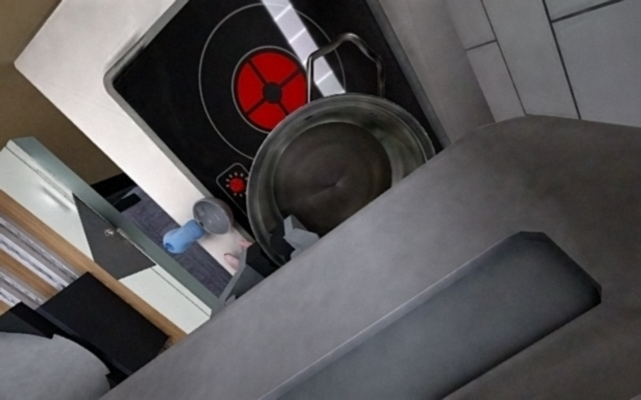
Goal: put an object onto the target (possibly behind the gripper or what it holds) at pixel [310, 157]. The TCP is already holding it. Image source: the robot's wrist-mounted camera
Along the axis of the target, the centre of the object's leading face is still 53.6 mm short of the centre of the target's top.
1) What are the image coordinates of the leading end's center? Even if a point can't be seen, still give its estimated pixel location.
(334, 185)

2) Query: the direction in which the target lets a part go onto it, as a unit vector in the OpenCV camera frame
[0.04, -0.39, 0.92]

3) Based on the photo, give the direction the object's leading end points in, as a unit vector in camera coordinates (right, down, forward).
[-0.20, -0.32, 0.93]

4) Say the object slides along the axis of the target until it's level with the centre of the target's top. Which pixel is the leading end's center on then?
(333, 162)

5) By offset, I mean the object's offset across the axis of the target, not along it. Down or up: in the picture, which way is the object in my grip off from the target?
down

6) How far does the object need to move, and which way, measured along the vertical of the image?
4 mm toward the top

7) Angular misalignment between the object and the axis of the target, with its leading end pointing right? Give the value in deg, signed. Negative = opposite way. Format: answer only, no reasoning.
-14

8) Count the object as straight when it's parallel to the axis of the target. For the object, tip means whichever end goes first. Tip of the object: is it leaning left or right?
Left.

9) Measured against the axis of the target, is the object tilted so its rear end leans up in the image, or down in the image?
Up

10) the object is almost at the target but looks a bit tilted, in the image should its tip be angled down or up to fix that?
its tip should be angled up.

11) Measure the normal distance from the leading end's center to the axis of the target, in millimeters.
19 mm
